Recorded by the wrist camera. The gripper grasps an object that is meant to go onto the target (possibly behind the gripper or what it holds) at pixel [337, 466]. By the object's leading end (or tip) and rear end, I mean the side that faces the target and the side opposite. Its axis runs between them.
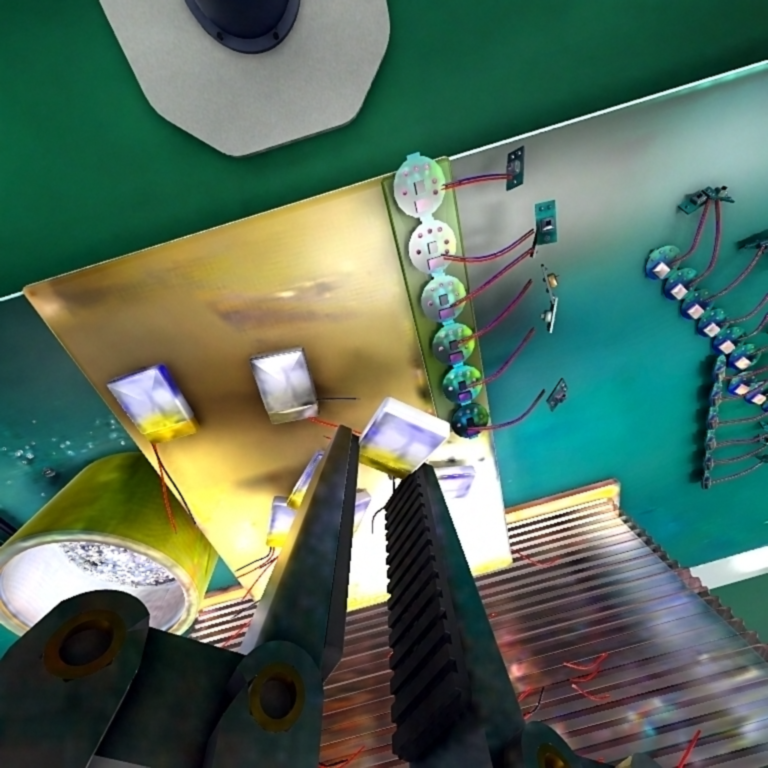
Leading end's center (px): (395,481)
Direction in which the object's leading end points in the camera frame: [0.17, -0.67, 0.72]
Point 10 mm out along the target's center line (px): (337,482)
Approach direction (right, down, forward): [-0.11, -0.42, 0.90]
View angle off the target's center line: 39°
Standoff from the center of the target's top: 30.6 mm
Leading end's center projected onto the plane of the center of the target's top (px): (385,434)
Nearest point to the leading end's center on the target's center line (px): (336,519)

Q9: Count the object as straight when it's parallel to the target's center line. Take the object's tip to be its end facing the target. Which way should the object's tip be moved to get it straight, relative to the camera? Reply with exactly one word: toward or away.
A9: away

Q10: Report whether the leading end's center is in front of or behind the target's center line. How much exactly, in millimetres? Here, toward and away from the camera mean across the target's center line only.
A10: In front, 15.1 mm

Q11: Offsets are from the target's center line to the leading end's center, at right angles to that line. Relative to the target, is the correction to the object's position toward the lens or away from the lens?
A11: Away from the lens

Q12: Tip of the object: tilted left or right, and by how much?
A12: Right by 17°

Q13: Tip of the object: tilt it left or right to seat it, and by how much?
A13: Left by 17°

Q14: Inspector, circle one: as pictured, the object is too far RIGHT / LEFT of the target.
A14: Right

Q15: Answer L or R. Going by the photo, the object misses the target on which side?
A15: R
